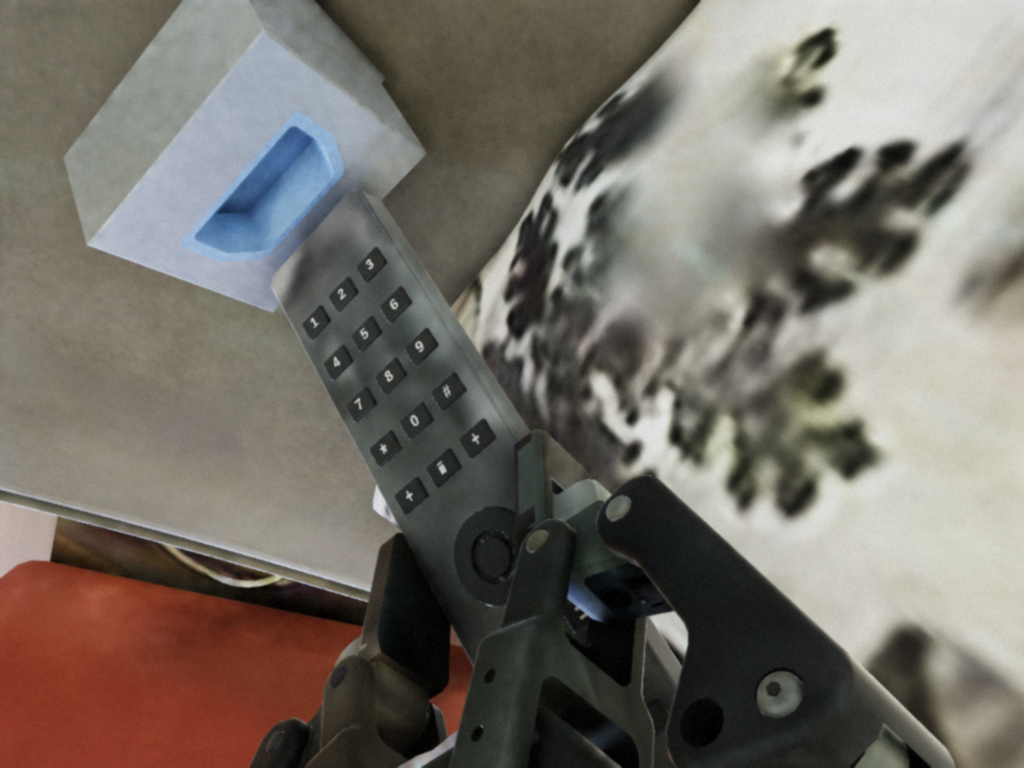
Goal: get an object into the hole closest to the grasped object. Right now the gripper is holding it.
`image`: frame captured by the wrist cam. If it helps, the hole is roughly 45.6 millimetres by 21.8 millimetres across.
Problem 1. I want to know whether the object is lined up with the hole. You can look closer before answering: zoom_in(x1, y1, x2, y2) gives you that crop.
zoom_in(150, 30, 720, 600)
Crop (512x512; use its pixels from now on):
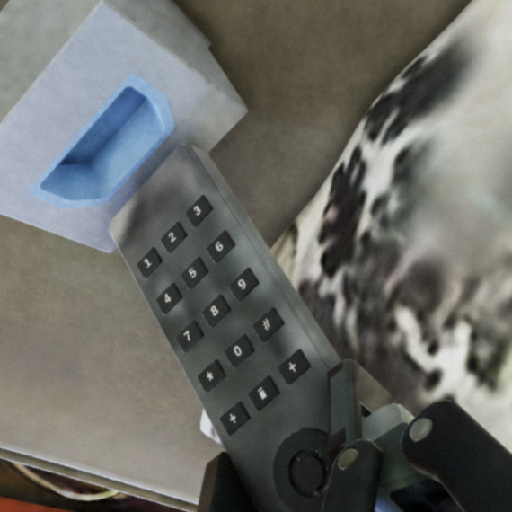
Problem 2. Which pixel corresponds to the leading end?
(163, 192)
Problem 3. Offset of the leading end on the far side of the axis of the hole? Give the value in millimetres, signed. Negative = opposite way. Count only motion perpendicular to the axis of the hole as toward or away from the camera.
+20.1
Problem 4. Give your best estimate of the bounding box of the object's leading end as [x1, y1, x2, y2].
[108, 141, 208, 232]
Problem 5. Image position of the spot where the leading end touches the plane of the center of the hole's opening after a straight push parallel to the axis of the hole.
(157, 180)
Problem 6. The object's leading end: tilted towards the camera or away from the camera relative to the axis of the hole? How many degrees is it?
Towards, 6°
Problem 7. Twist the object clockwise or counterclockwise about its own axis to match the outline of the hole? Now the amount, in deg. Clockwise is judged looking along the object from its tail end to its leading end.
Clockwise, 2°
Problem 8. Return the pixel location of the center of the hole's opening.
(109, 152)
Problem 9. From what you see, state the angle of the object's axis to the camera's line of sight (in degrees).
52°
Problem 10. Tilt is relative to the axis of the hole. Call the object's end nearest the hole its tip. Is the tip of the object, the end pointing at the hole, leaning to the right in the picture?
No
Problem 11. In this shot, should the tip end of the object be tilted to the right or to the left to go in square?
It should be tilted to the right.
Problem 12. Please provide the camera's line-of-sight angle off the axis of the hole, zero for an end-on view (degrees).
42°
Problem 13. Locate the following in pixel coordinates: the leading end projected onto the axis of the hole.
(114, 164)
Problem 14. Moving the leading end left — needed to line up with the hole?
Yes
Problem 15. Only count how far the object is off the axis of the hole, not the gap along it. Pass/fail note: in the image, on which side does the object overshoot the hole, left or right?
Right
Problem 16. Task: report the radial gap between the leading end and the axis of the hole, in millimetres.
22.6 mm
